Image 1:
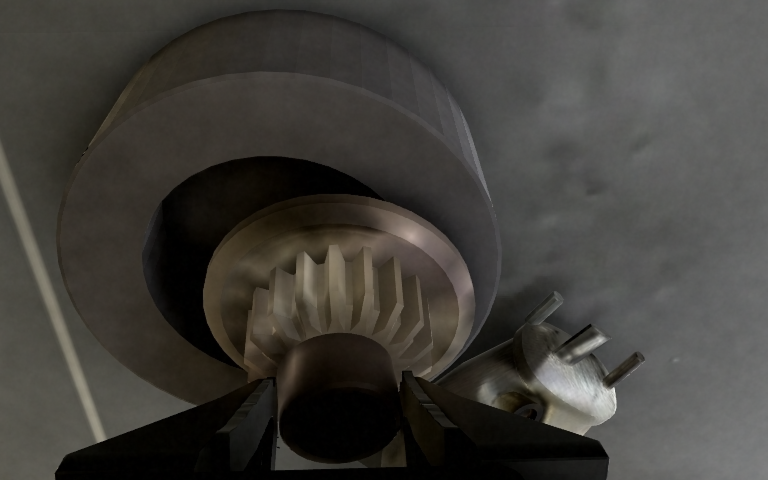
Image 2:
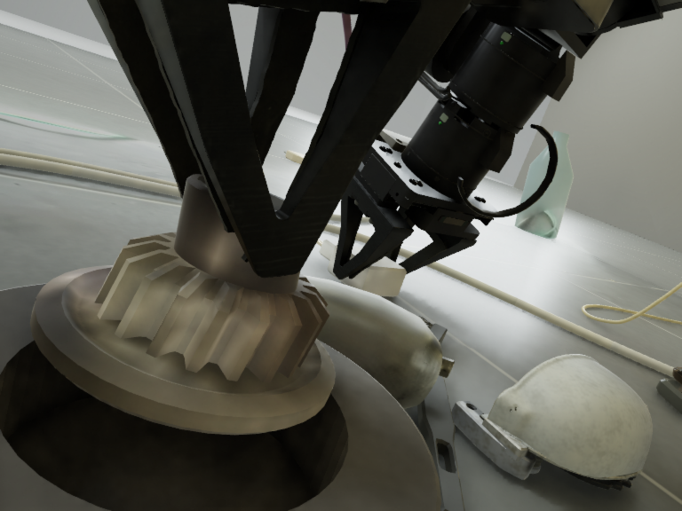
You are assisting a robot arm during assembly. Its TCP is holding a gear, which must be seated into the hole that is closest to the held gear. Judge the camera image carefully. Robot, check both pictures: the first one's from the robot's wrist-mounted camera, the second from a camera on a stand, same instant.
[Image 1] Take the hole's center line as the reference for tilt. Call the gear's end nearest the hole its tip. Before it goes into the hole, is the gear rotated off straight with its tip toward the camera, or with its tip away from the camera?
It's rotated with its tip toward the camera.

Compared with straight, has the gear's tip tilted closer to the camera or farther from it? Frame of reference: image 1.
Closer to the camera.

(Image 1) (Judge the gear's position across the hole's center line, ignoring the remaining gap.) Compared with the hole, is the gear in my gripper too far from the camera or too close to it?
It's too far from the camera.

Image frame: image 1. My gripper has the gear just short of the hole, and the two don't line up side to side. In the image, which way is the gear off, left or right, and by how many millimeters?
Right, 17.3 mm

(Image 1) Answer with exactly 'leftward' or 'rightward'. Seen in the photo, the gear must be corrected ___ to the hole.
leftward
